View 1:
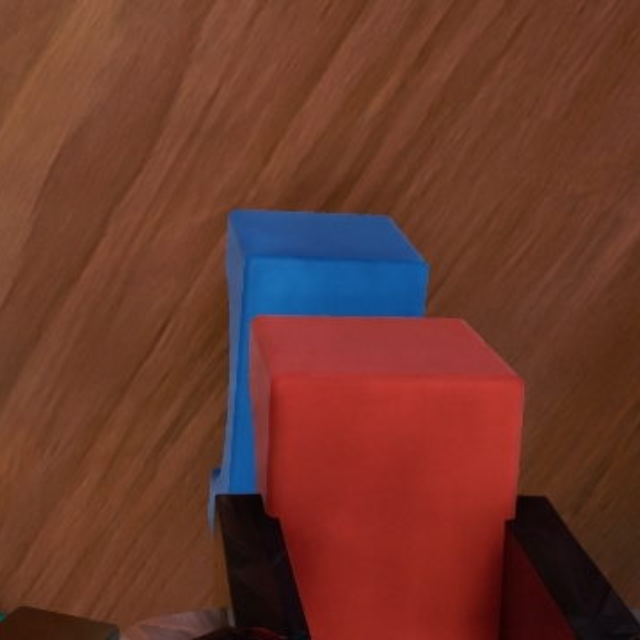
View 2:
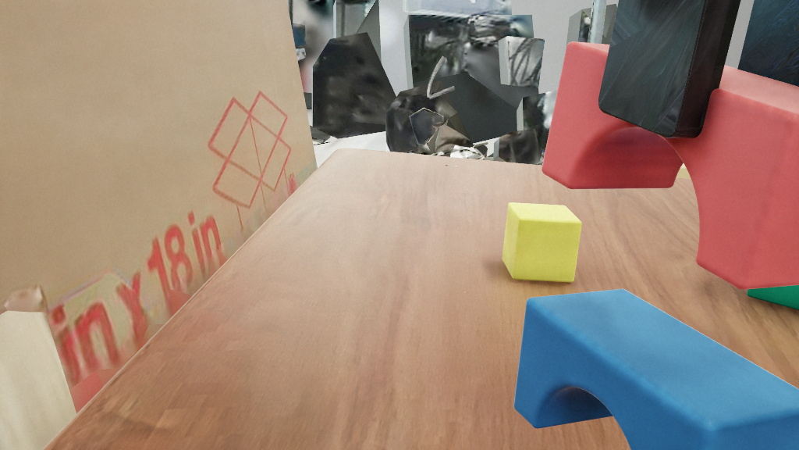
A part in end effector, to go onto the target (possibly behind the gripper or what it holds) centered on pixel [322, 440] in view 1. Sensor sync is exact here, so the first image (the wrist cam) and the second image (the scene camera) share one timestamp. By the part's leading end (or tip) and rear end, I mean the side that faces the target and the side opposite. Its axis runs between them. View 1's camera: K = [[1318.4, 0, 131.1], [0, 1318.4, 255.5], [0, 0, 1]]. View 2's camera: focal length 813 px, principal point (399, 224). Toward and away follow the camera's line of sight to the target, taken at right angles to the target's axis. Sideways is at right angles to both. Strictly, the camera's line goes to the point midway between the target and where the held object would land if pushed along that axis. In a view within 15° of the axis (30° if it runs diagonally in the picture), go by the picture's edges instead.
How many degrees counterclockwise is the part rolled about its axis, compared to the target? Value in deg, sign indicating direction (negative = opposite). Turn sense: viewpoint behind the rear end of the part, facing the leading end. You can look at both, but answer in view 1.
2
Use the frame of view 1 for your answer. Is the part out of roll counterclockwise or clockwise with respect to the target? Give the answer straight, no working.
counterclockwise
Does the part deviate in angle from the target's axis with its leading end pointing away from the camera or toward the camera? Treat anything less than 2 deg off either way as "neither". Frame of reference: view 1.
away
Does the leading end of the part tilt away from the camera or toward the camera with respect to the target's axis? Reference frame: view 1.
away
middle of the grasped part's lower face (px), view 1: (347, 521)
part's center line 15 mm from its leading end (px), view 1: (365, 567)
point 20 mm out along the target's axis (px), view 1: (345, 498)
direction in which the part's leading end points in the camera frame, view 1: [0.01, -0.20, 0.98]
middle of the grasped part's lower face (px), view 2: (681, 221)
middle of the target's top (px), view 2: (658, 343)
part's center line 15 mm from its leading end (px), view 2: (701, 149)
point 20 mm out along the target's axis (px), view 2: (674, 252)
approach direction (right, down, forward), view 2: [-0.07, 0.96, 0.28]
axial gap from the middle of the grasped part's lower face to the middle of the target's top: 0.0264 m
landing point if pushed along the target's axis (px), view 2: (659, 342)
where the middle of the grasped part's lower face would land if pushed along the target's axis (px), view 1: (318, 442)
